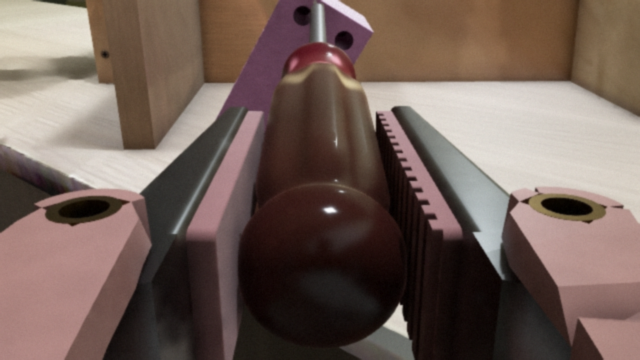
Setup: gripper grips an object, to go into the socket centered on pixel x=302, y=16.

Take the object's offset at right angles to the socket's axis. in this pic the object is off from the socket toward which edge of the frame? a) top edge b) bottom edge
a
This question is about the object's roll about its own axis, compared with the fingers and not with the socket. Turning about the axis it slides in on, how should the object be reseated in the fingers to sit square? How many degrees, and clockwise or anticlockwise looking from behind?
21 degrees anticlockwise
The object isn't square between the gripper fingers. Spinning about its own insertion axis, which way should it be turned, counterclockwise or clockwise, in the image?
counterclockwise
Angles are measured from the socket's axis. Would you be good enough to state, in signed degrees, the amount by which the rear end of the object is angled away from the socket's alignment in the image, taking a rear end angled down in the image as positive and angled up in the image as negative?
+4°
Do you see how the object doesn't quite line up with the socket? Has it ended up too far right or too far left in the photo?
It's ended up too far right.
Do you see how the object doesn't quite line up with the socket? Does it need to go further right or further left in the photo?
It needs to go further left.
